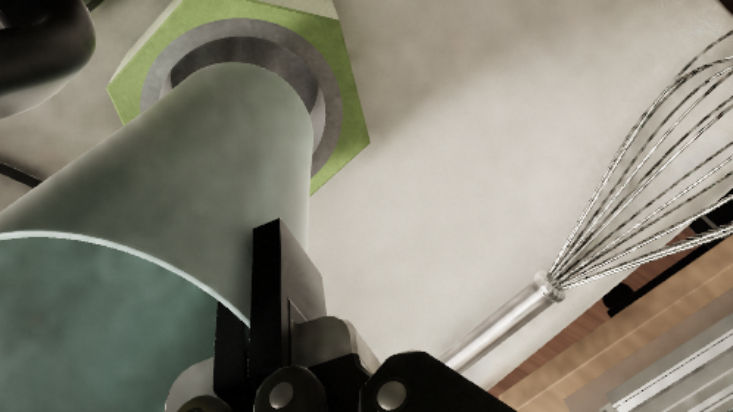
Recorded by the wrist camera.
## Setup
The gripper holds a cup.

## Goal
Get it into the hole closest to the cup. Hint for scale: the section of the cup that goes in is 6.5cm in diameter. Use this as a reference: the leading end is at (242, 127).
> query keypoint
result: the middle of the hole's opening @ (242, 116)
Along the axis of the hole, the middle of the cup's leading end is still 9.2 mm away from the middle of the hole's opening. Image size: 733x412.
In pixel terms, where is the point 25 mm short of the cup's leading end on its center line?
(225, 158)
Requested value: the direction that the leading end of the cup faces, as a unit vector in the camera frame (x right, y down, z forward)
[0.16, -0.49, 0.85]
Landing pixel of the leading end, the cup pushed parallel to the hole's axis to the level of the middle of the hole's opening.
(243, 117)
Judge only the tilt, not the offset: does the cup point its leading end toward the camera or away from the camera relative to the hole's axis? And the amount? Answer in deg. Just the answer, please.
3° toward
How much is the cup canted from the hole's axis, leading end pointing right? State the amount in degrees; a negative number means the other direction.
12
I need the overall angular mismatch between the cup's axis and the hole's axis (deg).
12
